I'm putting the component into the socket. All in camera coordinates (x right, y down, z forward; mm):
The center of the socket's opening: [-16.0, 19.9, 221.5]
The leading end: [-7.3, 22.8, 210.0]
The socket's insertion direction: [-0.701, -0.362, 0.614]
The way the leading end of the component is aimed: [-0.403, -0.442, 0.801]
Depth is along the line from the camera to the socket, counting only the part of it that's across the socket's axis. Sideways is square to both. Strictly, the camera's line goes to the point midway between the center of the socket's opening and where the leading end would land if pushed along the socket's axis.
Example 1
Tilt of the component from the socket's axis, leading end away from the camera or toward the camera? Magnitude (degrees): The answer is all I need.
away, 15°
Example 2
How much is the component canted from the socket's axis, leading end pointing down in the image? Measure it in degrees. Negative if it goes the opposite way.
-14
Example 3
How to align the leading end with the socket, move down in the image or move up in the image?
down
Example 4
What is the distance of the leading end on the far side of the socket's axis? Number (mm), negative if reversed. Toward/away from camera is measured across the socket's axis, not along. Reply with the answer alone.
-3.7
